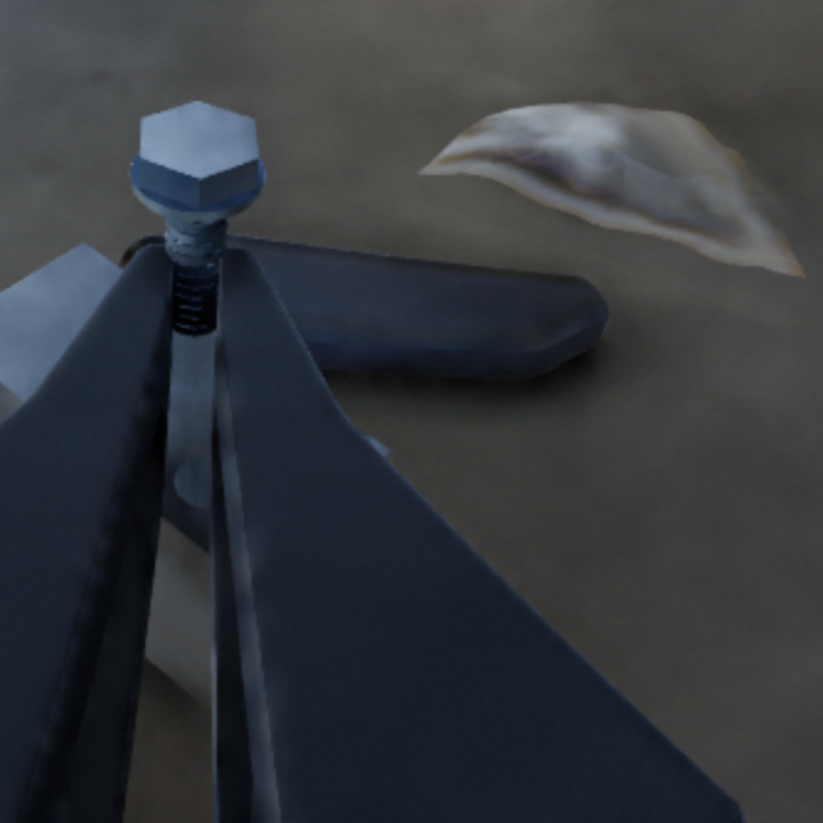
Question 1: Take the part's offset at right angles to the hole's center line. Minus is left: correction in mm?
1.6 mm
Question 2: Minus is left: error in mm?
-1.6 mm
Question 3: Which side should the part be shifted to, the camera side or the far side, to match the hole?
The camera side, 8.1 mm.
